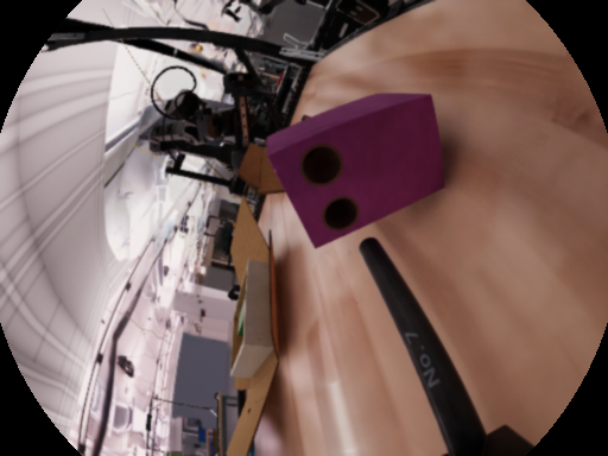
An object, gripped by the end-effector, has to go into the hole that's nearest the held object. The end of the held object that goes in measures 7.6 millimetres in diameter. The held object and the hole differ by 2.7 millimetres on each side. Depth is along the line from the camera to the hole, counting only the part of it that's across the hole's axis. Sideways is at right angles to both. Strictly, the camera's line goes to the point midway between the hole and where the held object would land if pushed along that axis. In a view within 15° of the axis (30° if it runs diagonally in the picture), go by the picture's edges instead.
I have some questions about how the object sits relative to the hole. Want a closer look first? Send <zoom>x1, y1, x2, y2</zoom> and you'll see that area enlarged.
<zoom>300, 150, 460, 310</zoom>
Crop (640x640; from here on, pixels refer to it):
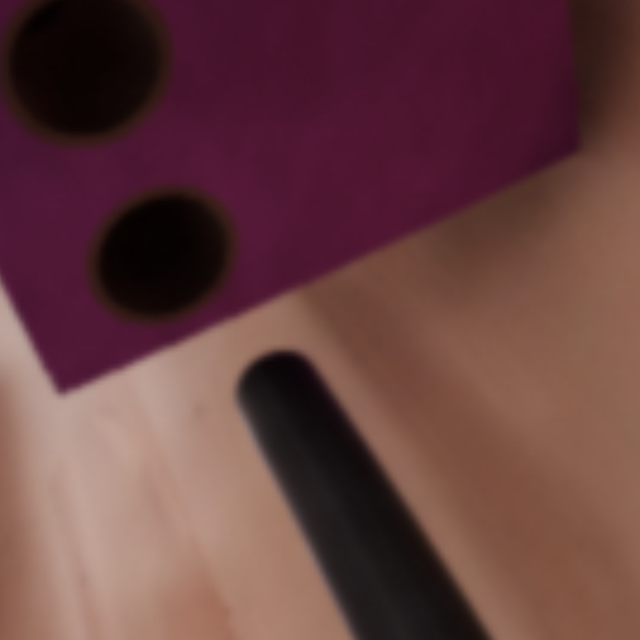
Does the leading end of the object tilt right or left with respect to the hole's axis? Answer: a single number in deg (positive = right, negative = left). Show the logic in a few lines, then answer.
Leading end at (267, 374)
20 mm back along its center line: (371, 550)
If it were straight, that would be at (378, 547)
The difference has a component of 8.0 px left
At about 15.19 px/mm, that's 8.0 / 15.19 = 0.5 mm
Its tail end leans asin(0.5 / 20) = 1° that way, so its leading end points right
Final answer: 1
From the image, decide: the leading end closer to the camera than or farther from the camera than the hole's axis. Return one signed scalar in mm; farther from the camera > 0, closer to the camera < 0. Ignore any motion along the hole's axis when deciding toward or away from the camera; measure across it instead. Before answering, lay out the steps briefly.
Leading end at (267, 374), hole at (163, 257)
Gap along the axis ≈ 17.4 mm
Pushed straight in, it lands at (197, 271)
Its miss has a component of 30.6 px farther from the camera
Scale that way ≈ 8.5 px/mm
Offset = 30.6 / 8.5 = 3.6 mm
Final answer: 3.6
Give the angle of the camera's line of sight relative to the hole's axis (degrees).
34
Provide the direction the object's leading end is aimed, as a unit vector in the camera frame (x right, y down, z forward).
[-0.13, -0.53, 0.84]
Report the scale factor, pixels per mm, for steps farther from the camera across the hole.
8.7
